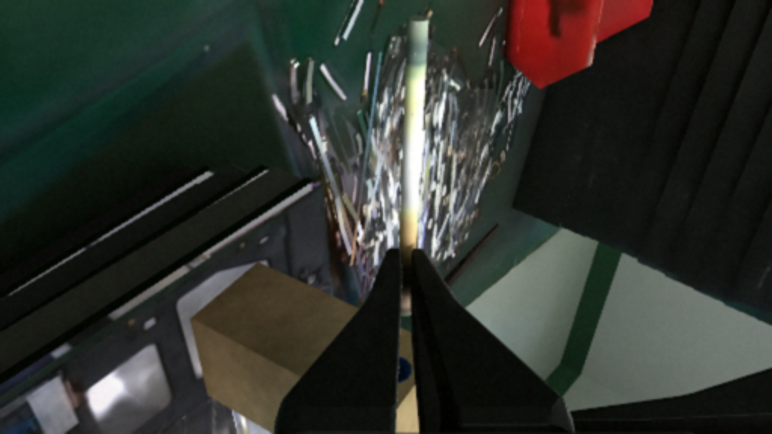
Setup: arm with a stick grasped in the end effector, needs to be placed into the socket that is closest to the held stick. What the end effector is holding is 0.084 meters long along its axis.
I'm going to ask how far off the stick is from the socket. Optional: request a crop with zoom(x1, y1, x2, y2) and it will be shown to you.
zoom(210, 174, 470, 434)
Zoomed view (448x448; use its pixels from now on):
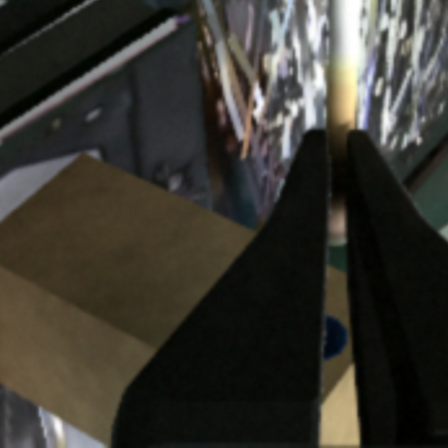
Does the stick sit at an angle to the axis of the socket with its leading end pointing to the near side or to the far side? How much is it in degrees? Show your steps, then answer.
Leading end at (335, 236)
30 mm back along its center line: (341, 85)
If it were straight, that would be at (340, 96)
The difference has a component of 12.5 px to the far side
At about 3.99 px/mm, that's 12.5 / 3.99 = 3.1 mm
Its tail end leans asin(3.1 / 30) = 6° that way, so its leading end points to the near side
So: 6° to the near side
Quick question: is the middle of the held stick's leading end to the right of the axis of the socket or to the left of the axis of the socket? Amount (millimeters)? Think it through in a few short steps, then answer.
Leading end at (335, 236), socket at (317, 336)
Gap along the axis ≈ 25.9 mm
Pushed straight in, it lands at (331, 338)
Its miss has a component of 13.8 px right
Scale that way ≈ 5.5 px/mm
Offset = 13.8 / 5.5 = 2.5 mm
So: 2.5 mm right
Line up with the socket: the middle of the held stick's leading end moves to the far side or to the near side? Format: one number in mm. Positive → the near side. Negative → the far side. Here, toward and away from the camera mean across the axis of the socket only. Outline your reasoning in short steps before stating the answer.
Leading end at (335, 236), socket at (317, 336)
Gap along the axis ≈ 25.9 mm
Pushed straight in, it lands at (331, 338)
Its miss has a component of 1.2 px to the near side
Scale that way ≈ 4.3 px/mm
Offset = 1.2 / 4.3 = 0.3 mm
So: -0.3
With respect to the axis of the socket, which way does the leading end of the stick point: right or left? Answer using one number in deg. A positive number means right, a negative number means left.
0
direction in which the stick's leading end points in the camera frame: [-0.02, 0.86, 0.52]
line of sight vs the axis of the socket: 40°
